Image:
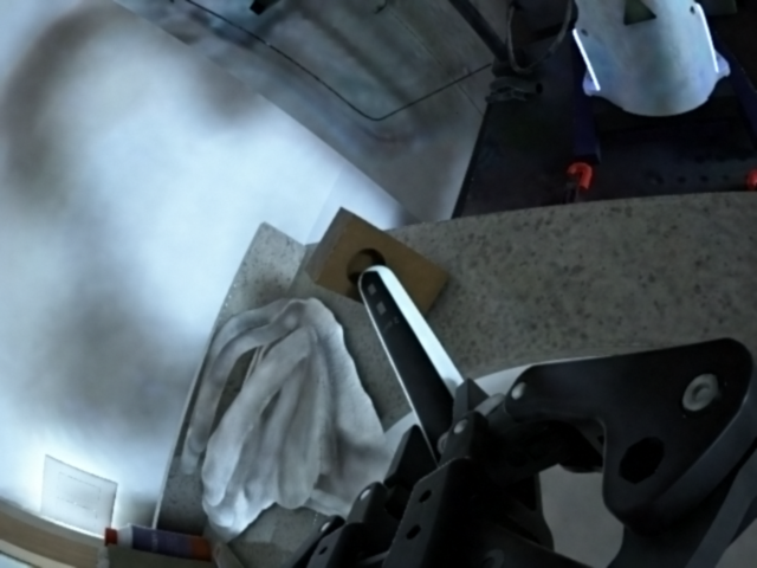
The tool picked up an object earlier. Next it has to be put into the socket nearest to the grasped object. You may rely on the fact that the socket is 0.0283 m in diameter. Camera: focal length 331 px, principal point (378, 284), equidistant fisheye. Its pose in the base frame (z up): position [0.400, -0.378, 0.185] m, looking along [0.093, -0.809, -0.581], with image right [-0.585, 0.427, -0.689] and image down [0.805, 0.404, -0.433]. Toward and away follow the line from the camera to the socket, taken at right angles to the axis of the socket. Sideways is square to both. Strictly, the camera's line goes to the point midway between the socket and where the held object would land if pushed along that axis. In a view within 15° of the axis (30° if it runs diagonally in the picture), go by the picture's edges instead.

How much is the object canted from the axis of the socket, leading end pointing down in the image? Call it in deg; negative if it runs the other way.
-12

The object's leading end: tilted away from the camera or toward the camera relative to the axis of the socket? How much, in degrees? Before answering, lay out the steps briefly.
Leading end at (375, 280)
50 mm back along its center line: (401, 328)
If it were straight, that would be at (416, 316)
The difference has a component of 2.1 px toward the camera
At about 1.36 px/mm, that's 2.1 / 1.36 = 1.5 mm
Its rear end leans asin(1.5 / 50) = 2° that way, so its leading end points away from the camera
Answer: away, 2 degrees

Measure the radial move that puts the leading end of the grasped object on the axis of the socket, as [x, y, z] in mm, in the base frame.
[-2.7, -0.1, 6.2]

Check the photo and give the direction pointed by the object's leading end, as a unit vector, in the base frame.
[-0.18, -0.98, -0.06]

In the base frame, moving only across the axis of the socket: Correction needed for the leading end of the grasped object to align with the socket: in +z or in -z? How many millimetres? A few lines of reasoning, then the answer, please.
Move down in the image ≈ -1.9 mm, along [0.99, 0.02, 0.12]
Move away from the camera ≈ -6.5 mm, along [0.12, 0.00, -0.99]
z: -1.9 × 0.12 + -6.5 × -0.99 = 6.2 mm
Answer: +z, 6.2 mm

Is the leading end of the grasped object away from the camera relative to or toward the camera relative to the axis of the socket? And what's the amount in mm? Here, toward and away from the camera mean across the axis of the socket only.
away, 6.5 mm

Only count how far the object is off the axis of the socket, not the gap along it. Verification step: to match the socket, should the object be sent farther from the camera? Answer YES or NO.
NO

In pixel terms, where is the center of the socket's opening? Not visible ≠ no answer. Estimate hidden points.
(366, 268)

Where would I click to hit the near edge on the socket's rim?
(352, 256)

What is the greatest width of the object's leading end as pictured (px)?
35 px

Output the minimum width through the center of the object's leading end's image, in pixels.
29 px

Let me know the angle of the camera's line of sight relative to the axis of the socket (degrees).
33 degrees

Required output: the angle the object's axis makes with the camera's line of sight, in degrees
35 degrees

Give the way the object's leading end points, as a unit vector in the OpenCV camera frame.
[-0.28, -0.52, 0.81]

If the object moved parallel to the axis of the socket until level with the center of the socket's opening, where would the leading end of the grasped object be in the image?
(370, 276)
